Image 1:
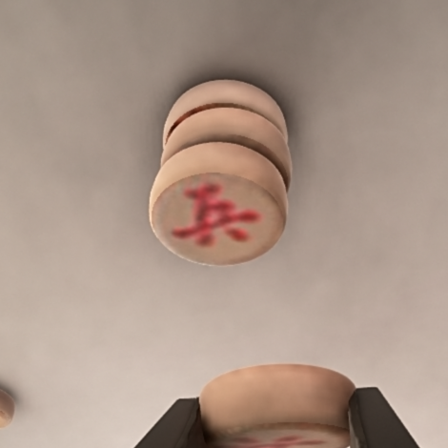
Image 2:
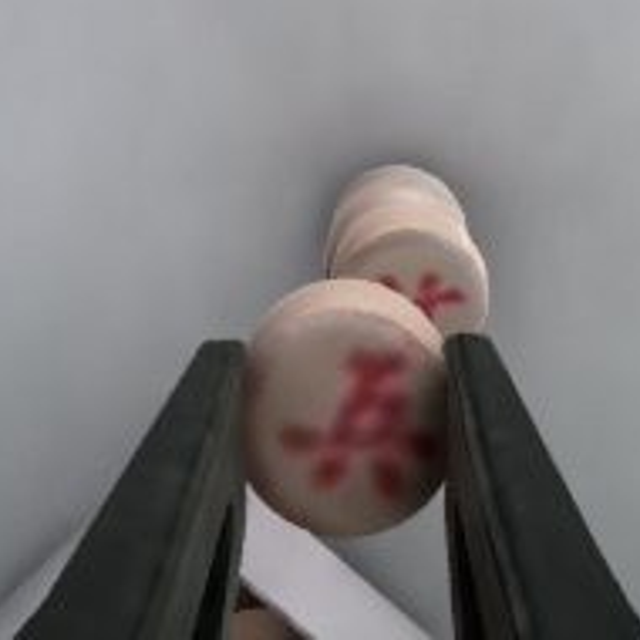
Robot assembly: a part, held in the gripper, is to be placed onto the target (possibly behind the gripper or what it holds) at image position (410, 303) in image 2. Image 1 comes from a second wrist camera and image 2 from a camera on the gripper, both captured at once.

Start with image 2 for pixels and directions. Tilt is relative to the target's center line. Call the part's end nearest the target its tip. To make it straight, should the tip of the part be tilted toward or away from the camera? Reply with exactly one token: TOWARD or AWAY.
TOWARD
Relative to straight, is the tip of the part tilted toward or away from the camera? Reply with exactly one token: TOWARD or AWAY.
AWAY
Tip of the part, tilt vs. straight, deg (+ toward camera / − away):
-9.9°
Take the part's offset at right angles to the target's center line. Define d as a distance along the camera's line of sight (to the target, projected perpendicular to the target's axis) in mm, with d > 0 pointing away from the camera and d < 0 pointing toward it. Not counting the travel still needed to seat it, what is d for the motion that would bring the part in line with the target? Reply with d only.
9.3
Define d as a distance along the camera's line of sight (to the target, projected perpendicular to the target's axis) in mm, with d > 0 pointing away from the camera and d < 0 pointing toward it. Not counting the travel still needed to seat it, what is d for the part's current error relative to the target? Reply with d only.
-9.3
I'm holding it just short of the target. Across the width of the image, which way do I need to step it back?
To the right.
